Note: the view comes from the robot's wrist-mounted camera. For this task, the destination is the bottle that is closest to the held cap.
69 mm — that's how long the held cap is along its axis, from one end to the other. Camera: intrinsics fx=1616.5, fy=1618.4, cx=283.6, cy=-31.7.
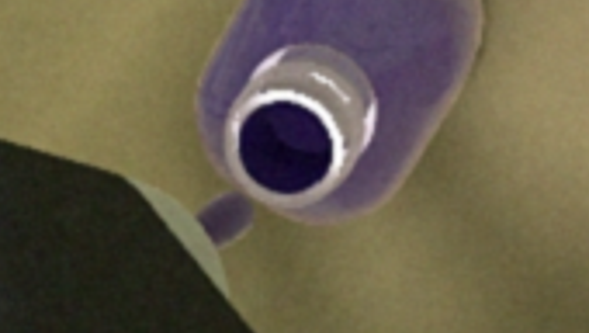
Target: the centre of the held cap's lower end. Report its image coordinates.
(237, 210)
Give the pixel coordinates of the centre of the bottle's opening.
(284, 148)
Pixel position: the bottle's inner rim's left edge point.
(238, 145)
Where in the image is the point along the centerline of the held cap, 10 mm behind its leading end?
(198, 237)
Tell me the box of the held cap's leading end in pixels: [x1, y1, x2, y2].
[216, 187, 259, 232]
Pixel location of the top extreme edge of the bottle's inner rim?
(284, 101)
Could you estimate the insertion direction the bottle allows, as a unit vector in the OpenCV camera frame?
[0.20, -0.21, 0.96]
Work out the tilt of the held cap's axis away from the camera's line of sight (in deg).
22
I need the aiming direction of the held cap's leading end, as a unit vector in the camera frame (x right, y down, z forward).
[0.29, -0.07, 0.96]
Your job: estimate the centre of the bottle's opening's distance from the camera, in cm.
15.3 cm
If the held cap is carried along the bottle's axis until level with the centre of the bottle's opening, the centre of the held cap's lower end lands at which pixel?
(271, 159)
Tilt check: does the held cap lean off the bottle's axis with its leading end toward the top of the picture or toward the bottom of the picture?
down
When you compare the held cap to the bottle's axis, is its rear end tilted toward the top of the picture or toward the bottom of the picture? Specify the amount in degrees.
7 degrees up
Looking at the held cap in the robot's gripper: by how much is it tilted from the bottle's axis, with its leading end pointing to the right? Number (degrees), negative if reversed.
5
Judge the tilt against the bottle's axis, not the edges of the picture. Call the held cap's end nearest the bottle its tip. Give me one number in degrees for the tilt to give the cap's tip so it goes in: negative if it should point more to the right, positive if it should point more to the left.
+5°
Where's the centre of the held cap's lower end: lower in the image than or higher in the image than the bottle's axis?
lower
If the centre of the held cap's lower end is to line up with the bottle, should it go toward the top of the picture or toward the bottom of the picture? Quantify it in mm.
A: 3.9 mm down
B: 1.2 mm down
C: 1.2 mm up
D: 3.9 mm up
C
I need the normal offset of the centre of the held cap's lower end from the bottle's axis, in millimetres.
1.8
